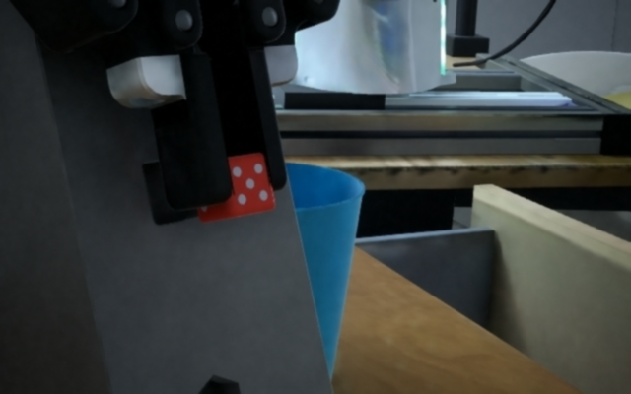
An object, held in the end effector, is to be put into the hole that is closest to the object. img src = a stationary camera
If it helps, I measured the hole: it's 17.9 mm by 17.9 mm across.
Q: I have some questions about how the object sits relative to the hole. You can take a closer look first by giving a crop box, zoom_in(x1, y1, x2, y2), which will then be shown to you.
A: zoom_in(100, 120, 290, 310)
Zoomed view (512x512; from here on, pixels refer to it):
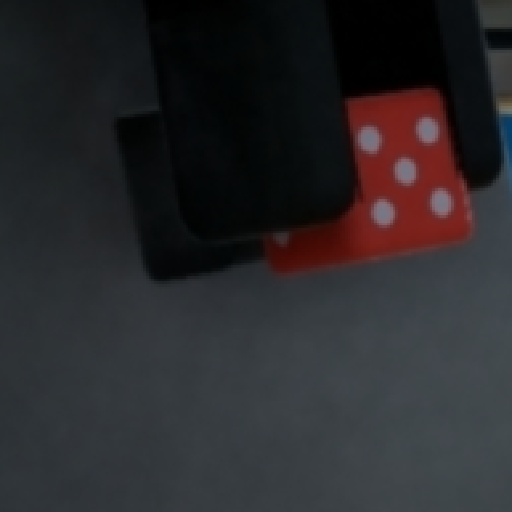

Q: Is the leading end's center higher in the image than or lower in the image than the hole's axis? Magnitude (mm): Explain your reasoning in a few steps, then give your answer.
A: Leading end at x=313, y=191, hole at x=201, y=185
Gap along the axis ≈ 18.8 mm
Pushed straight in, it lands at x=205, y=216
Its miss has a component of 31.1 px toward the bottom of the picture
Scale that way ≈ 9.68 px/mm
Offset = 31.1 / 9.68 = 3.2 mm
=> lower, 3.2 mm

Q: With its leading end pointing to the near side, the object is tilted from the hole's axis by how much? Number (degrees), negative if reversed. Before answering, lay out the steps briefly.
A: If it were straight, the object would be seen about 37° from end-on
It's seen about 36° from end-on
Its tail end leans 37 - 36 = 1° to the near side, so its leading end points to the far side
=> -1

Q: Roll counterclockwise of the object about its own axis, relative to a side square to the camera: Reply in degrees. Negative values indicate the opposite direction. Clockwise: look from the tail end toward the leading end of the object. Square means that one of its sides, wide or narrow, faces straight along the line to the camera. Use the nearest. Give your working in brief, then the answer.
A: Across its leading end, its midline runs from x=299, y=115 to x=327, y=266
Square to the camera, that would run from x=297, y=115 to x=329, y=266
So it's rolled about 2° clockwise
=> -2

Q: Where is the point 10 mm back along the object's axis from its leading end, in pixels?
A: x=373, y=178

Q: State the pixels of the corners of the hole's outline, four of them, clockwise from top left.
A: x=111, y=112, x=252, y=89, x=287, y=255, x=147, y=285

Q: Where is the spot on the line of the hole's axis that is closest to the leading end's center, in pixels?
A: x=308, y=158
